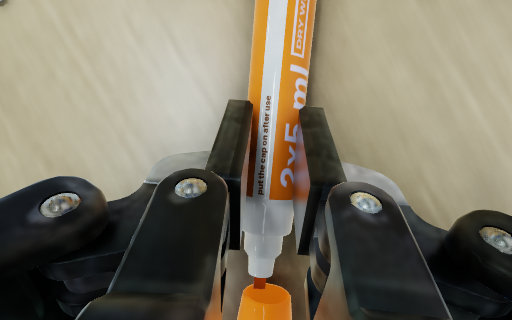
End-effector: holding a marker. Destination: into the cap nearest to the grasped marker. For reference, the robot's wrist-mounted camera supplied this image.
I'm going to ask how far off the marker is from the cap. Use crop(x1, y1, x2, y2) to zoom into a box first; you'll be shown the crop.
crop(190, 180, 330, 320)
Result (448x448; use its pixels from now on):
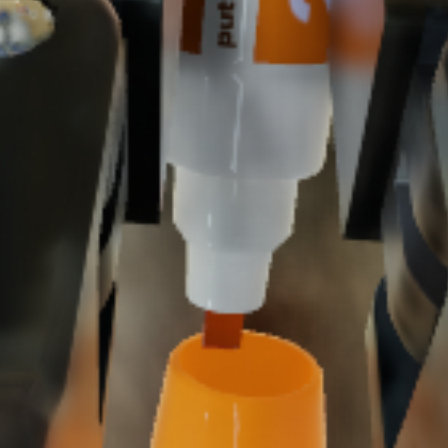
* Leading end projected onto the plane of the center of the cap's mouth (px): [217, 369]
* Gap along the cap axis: 1.3 mm

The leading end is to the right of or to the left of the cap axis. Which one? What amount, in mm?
2.6 mm left
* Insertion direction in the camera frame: [-0.09, 1.00, 0.02]
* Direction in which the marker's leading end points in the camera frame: [-0.09, 1.00, 0.02]

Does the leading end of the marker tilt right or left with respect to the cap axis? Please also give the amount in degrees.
0°
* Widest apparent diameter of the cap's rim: 133 px
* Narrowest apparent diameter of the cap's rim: 62 px
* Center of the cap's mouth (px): [246, 363]
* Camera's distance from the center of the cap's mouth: 10.0 cm

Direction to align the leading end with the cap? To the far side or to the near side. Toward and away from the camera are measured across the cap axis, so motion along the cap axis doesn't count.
Far side
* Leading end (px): [219, 355]
